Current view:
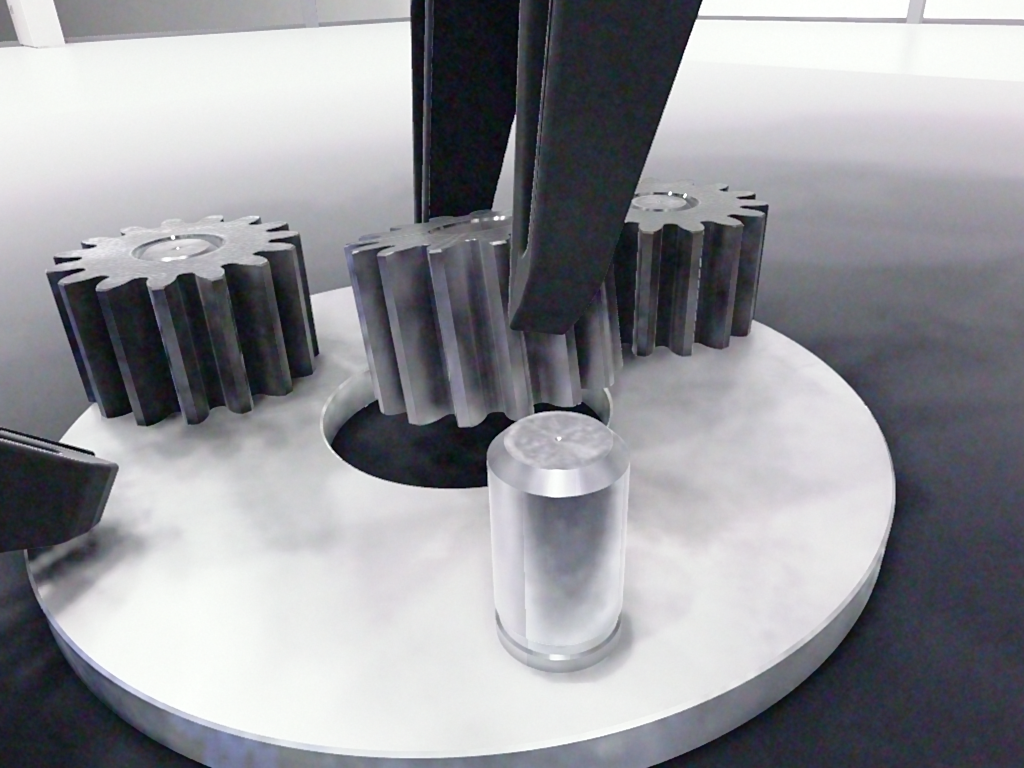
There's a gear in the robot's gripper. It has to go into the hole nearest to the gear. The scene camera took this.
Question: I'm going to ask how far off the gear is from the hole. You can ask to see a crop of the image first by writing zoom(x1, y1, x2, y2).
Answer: zoom(220, 80, 850, 710)
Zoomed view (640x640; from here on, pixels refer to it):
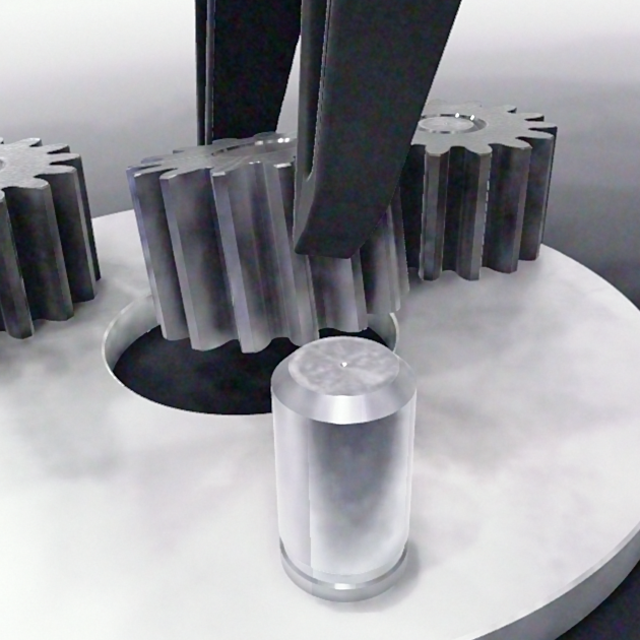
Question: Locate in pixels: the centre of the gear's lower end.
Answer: (283, 303)
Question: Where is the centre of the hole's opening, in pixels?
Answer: (251, 328)
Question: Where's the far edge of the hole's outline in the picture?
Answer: (250, 267)
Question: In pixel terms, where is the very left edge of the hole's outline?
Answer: (104, 336)
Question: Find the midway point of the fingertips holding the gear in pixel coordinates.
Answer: (263, 237)
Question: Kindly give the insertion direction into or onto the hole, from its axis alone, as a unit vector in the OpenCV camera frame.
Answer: [0.03, 0.88, 0.47]
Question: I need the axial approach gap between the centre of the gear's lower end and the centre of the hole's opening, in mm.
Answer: 5.3 mm
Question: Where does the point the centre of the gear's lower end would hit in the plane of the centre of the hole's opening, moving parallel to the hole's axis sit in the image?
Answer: (284, 330)
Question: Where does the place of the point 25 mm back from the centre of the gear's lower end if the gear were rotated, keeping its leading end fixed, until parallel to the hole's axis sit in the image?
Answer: (277, 158)
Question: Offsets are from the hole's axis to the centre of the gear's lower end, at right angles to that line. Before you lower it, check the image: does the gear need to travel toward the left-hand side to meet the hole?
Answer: Yes
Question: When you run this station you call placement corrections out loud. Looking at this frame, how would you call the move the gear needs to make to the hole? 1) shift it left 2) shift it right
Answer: 1
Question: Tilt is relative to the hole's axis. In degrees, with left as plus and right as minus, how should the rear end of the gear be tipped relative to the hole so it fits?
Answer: -6°
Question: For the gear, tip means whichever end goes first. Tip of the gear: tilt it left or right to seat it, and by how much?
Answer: Left by 6°
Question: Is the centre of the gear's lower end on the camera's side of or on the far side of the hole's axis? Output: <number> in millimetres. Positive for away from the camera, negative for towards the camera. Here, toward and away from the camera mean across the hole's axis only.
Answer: -1.3
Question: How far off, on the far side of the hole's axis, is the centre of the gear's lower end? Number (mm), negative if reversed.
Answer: -1.3
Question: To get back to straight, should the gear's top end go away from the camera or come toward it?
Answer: Toward
